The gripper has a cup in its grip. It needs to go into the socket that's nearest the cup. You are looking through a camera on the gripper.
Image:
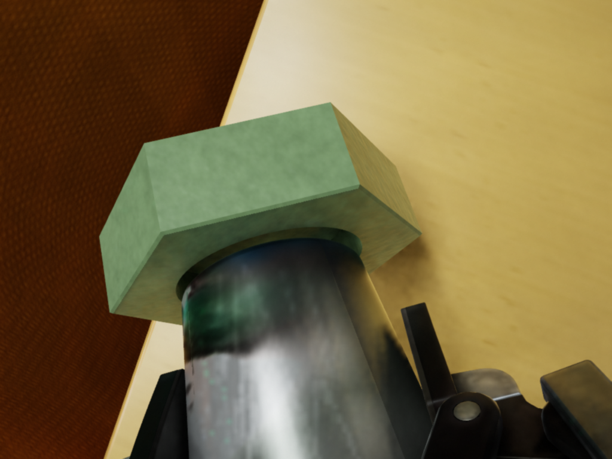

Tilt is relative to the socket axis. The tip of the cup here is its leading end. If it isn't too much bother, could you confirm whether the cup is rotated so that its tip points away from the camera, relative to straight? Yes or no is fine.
Yes
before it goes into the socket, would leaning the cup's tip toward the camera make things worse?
no
